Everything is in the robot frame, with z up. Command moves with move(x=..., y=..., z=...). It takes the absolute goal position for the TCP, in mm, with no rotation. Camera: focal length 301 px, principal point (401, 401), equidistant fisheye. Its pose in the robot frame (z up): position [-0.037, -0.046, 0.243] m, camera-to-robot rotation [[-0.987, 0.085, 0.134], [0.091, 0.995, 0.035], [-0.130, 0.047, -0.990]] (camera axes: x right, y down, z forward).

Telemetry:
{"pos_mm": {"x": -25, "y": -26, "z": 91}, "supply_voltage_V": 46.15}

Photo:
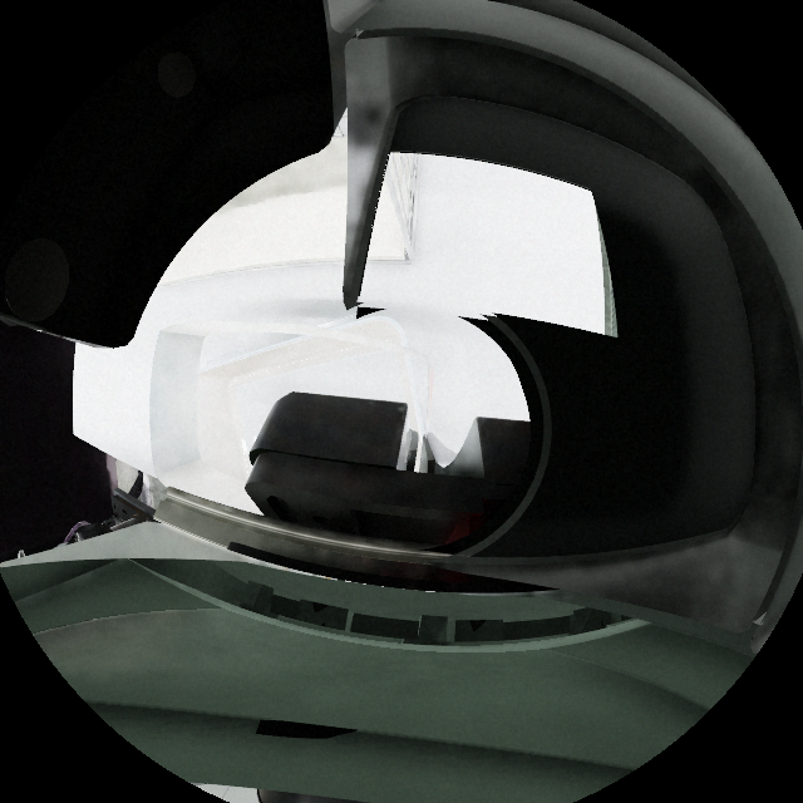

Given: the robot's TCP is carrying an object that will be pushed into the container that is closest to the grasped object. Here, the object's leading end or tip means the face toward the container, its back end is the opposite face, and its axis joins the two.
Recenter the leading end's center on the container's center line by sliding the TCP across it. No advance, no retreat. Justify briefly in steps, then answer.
Now at {"x": -25, "y": -26, "z": 91}
Move by {"x": 10, "y": 8, "z": 0}
x: -25 + 10 = -15
y: -26 + 8 = -18
z: 91 + 0 = 91
Answer: move(x=-15, y=-18, z=91)
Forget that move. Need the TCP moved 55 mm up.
move(x=-25, y=-26, z=146)
